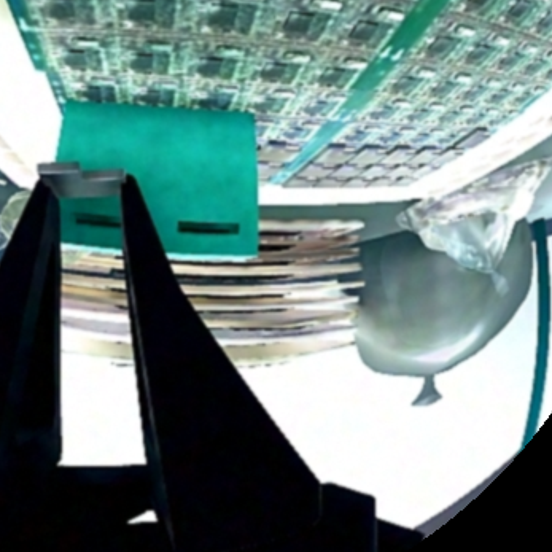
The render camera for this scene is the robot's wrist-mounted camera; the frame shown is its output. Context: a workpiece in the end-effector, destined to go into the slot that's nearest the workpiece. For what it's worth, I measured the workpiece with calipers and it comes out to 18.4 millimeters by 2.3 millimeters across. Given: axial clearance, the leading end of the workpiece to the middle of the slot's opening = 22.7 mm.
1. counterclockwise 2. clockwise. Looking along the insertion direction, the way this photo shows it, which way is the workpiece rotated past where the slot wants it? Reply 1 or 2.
1
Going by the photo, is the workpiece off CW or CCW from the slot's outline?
It's off 9° CCW.
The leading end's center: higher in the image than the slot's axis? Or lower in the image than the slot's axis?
higher
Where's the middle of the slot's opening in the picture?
(101, 220)
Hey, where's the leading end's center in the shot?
(88, 193)
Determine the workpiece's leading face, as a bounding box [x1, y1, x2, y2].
[52, 186, 125, 199]
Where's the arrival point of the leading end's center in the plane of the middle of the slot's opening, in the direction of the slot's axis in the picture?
(96, 210)
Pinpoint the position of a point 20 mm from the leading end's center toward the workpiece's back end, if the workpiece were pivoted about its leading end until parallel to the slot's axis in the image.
(77, 169)
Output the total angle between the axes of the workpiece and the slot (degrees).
3°
